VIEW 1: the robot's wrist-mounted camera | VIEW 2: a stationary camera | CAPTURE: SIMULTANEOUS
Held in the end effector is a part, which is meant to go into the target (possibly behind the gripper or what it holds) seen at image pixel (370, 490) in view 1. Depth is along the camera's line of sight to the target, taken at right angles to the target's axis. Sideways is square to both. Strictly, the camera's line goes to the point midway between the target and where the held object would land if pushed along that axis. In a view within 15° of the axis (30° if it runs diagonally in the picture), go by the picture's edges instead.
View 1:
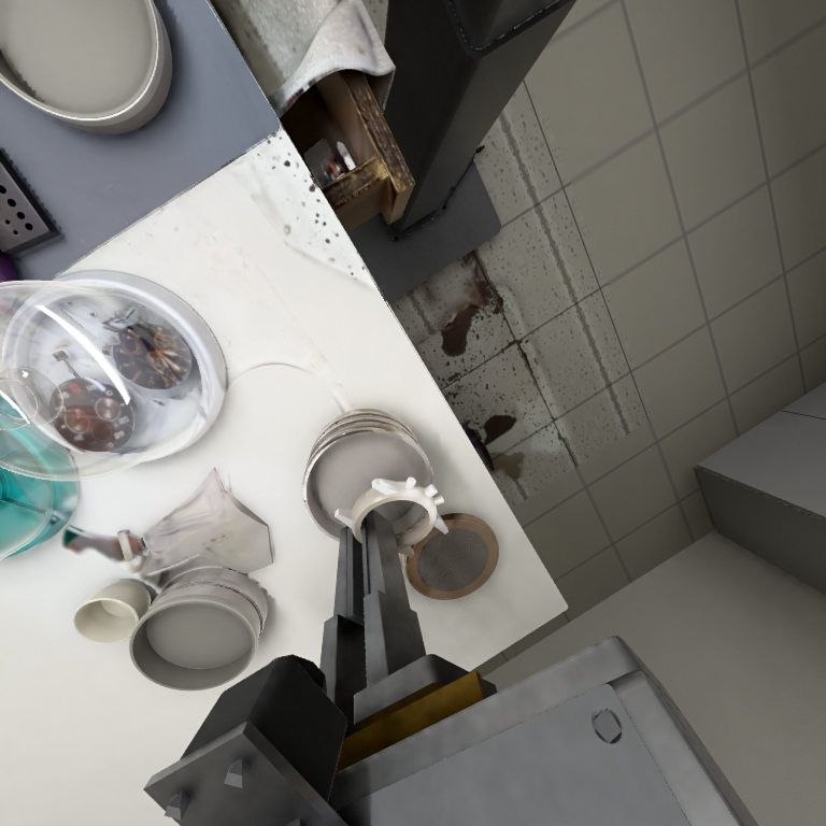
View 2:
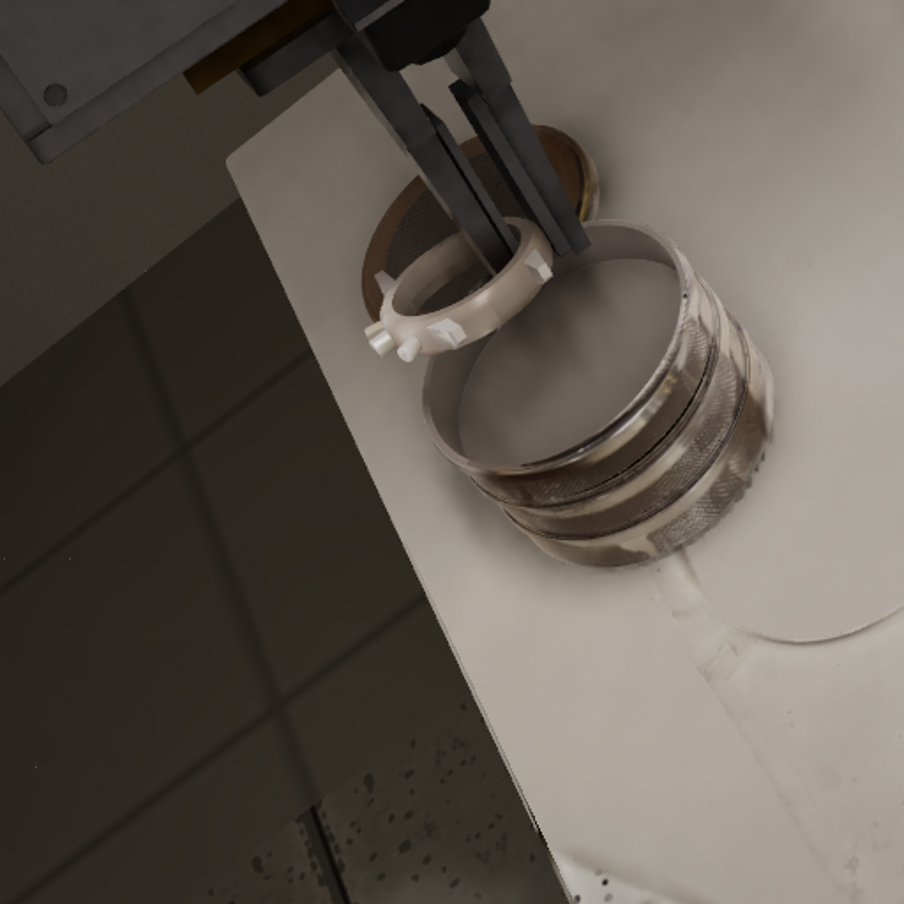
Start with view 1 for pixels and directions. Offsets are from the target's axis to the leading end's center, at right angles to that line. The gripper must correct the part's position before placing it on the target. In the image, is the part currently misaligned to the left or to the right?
To the right
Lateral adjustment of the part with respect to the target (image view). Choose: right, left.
Left
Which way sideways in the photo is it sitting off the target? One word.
right
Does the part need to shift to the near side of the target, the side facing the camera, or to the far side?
near
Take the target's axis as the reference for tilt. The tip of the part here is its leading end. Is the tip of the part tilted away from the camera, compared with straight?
No
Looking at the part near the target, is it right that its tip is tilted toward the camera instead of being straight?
Yes
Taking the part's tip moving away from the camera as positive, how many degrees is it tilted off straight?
-17°
